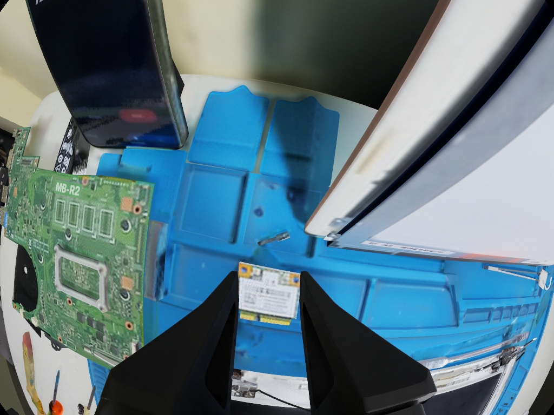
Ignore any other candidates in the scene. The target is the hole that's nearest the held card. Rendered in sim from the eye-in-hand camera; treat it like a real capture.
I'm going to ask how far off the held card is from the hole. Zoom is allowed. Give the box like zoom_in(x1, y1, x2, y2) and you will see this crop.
zoom_in(90, 95, 410, 415)
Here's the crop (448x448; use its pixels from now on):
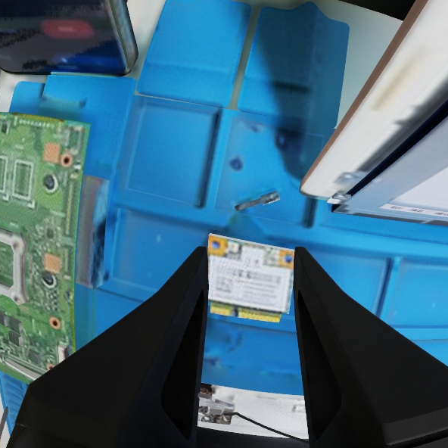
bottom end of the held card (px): (248, 278)
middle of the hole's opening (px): (247, 275)
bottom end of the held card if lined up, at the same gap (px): (247, 279)
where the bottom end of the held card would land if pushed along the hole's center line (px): (249, 275)
